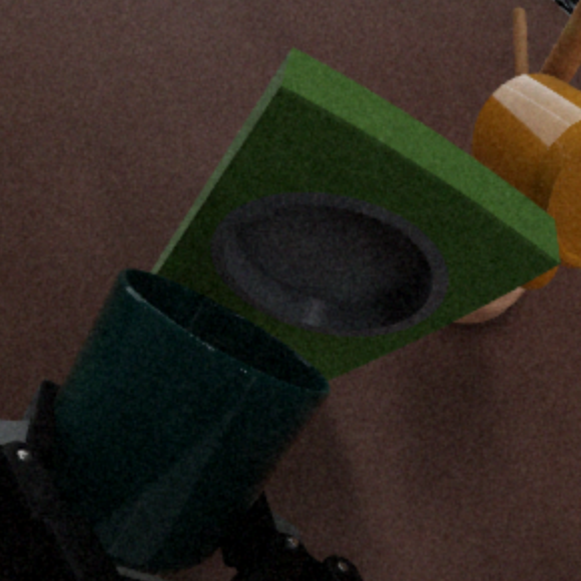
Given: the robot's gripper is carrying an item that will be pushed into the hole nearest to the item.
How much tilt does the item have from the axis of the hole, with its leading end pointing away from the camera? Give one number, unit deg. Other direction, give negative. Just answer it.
-34
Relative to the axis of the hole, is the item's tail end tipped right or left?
left
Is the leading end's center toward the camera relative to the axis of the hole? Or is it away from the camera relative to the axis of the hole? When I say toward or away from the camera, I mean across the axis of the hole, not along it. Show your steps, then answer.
Leading end at (227, 326), hole at (327, 276)
Gap along the axis ≈ 37.5 mm
Pushed straight in, it lands at (257, 229)
Its miss has a component of 29.5 px toward the camera
Scale that way ≈ 1.67 px/mm
Offset = 29.5 / 1.67 = 17.7 mm
Final answer: toward
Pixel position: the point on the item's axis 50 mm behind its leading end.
(149, 458)
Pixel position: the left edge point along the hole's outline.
(224, 251)
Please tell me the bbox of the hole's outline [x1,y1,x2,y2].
[225, 204, 433, 329]
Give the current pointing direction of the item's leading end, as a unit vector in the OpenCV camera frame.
[0.48, -0.87, -0.12]
